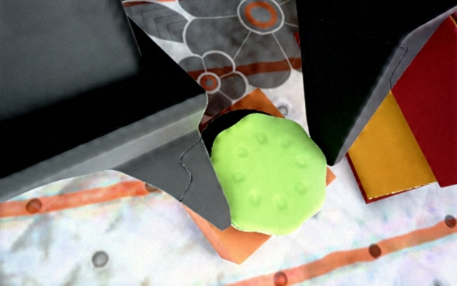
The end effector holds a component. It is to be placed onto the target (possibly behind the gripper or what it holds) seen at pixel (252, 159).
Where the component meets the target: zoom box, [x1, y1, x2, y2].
[120, 20, 380, 280]
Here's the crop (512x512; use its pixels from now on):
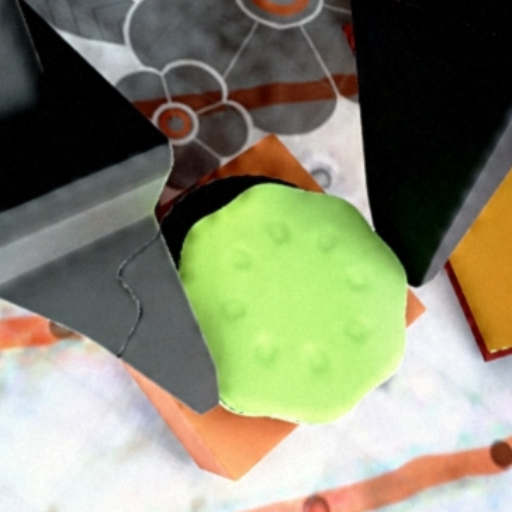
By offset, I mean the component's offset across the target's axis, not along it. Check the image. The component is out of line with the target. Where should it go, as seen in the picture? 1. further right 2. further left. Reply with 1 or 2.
2
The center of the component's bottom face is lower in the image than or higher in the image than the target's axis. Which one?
Lower
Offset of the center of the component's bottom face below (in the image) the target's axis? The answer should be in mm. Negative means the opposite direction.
7.0
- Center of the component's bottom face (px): (283, 304)
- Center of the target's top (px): (260, 273)
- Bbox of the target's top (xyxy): [147, 173, 366, 389]
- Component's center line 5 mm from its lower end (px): (290, 299)
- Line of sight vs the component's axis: 20 degrees
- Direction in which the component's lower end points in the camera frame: [-0.16, 0.32, 0.94]
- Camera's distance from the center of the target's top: 11.6 cm
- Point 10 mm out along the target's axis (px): (271, 258)
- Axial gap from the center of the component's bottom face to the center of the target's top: 2.3 mm
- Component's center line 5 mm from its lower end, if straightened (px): (290, 298)
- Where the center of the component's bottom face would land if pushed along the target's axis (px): (280, 307)
